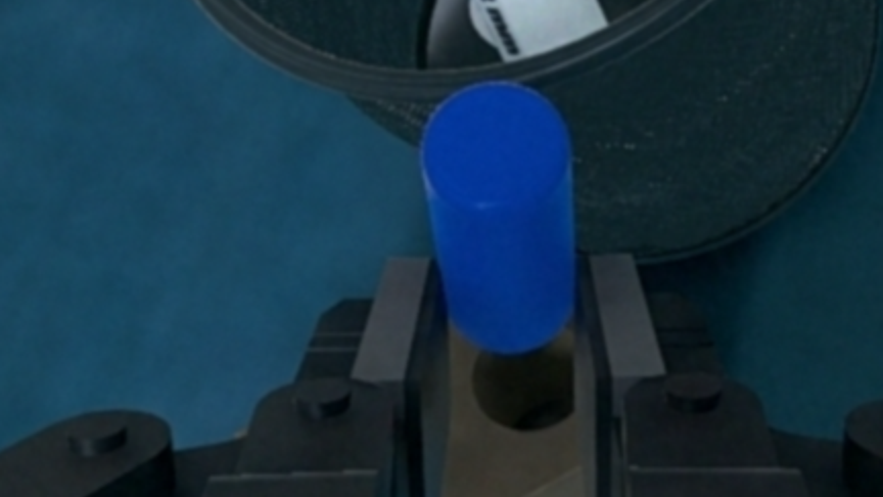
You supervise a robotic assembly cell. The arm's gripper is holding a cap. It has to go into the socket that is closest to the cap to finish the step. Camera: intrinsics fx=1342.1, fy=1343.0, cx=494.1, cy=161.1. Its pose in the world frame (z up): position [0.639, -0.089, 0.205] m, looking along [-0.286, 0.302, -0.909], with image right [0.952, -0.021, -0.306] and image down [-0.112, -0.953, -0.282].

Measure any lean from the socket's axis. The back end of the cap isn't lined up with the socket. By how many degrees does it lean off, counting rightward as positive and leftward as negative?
+4.7°
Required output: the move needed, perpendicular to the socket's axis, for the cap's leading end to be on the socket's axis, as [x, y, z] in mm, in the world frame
[-2.1, 2.0, -0.5]
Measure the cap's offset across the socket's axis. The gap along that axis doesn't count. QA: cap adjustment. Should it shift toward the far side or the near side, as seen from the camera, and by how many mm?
Far side, 3 mm
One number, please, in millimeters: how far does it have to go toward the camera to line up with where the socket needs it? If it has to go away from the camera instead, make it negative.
-3 mm
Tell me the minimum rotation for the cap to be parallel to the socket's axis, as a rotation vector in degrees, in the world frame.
[-11, -9, 4]
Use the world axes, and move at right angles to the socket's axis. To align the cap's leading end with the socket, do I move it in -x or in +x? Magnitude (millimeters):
-x, 2 mm
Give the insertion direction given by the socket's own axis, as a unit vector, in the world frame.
[-0.10, -0.33, -0.94]
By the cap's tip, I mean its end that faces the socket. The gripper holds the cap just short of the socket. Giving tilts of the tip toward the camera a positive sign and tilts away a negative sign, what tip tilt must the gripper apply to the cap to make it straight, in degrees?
+14.0°
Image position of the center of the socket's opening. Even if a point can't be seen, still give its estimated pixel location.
(531, 374)
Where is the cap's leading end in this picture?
(509, 290)
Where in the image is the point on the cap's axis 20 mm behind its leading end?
(503, 229)
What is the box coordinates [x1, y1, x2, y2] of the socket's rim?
[471, 320, 592, 431]
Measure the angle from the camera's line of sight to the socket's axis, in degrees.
29.4 degrees
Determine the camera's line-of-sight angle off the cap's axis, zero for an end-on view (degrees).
19.6 degrees
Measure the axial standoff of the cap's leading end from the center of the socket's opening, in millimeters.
26 mm
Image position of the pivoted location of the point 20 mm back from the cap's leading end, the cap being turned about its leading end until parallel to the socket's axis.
(476, 198)
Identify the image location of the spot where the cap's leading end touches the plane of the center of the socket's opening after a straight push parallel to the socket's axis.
(545, 387)
